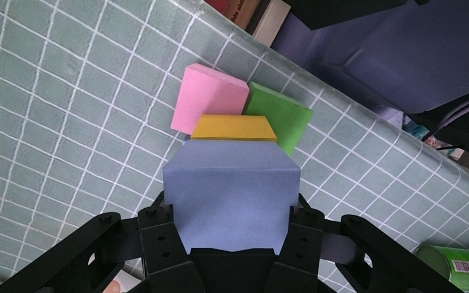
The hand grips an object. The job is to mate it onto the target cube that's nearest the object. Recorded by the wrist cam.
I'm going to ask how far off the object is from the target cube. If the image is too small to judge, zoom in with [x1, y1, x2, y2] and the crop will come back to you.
[140, 103, 330, 293]
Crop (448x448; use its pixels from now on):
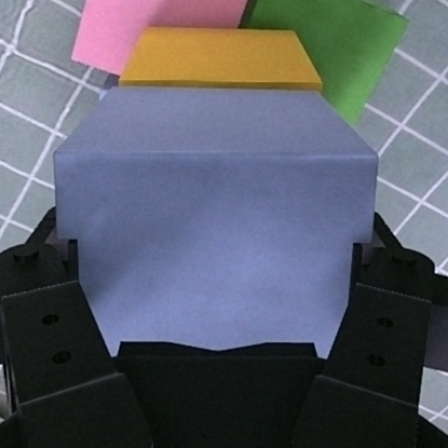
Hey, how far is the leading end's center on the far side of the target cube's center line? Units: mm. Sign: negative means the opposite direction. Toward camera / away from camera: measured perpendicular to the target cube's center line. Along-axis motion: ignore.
0.1
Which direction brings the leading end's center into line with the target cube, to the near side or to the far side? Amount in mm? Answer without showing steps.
near side, 0.1 mm
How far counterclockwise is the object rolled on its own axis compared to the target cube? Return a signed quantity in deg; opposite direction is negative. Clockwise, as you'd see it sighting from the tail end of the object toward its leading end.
0
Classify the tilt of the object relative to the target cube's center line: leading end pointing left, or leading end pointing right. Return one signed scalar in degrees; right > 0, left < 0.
0
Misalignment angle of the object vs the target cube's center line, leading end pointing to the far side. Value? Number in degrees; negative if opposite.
9
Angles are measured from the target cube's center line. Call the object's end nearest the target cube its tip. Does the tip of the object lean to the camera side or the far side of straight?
It leans to the far side, by 9°.
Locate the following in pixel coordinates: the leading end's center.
(214, 184)
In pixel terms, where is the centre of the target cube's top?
(218, 171)
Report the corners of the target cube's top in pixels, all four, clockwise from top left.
(116, 79), (323, 82), (306, 251), (126, 250)
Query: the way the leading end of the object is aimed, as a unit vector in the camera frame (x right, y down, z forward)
[-0.02, -0.23, 0.97]
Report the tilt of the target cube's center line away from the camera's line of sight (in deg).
30 degrees
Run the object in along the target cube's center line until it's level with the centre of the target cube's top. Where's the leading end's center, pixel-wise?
(214, 172)
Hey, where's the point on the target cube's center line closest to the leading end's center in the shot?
(218, 183)
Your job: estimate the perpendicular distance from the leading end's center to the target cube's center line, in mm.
1.7 mm
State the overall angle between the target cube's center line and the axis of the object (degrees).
9 degrees
